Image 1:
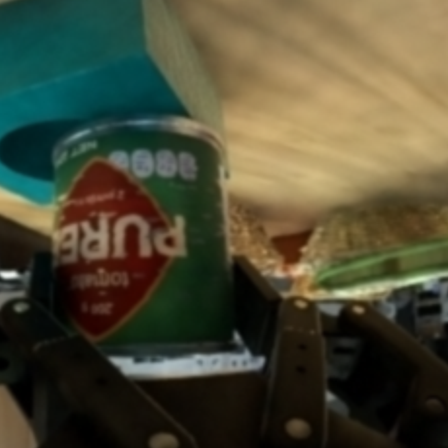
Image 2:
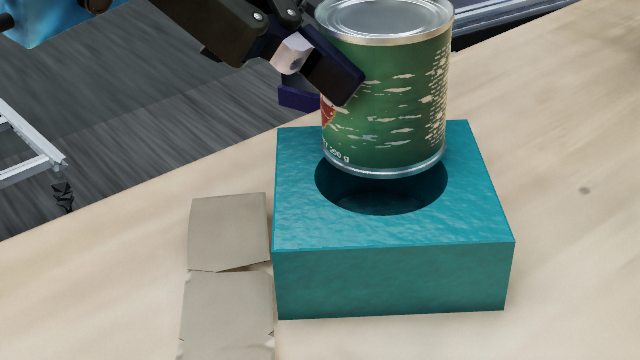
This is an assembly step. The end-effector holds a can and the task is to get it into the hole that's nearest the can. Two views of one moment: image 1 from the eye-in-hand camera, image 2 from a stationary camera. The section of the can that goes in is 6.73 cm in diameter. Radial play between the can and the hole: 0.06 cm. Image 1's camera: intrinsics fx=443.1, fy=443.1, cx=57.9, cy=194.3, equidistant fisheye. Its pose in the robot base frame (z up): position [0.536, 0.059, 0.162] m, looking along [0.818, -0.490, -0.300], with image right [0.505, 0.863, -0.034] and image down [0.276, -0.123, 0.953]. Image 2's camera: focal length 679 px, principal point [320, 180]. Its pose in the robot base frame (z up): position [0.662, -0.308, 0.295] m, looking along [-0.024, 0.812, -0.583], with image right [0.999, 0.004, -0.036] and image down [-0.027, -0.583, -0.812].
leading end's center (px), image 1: [138, 154]
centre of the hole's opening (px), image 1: [78, 157]
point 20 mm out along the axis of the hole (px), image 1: [77, 203]
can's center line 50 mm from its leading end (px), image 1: [141, 282]
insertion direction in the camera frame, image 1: [0.03, -0.95, 0.30]
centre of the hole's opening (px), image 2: [380, 174]
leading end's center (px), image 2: [382, 144]
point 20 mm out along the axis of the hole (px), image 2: [381, 141]
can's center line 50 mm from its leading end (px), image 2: [383, 59]
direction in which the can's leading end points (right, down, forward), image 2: [0.05, 0.82, 0.57]
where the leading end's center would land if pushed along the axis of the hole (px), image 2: [382, 147]
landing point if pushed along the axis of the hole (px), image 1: [138, 149]
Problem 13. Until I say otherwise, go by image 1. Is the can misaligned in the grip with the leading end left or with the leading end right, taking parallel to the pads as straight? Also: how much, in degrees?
0 deg
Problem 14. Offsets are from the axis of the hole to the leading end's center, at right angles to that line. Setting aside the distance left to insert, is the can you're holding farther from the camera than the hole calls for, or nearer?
Nearer
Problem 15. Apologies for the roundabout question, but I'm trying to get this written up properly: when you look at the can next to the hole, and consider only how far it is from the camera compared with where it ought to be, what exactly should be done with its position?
Move it farther from the camera
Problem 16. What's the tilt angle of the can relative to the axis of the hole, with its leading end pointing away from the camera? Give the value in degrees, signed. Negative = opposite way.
1
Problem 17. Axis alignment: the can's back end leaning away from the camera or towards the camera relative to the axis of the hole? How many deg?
towards, 1 deg
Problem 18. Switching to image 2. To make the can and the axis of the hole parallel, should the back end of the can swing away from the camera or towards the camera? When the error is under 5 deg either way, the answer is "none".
none
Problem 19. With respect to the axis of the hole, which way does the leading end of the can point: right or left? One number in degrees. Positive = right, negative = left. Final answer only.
1
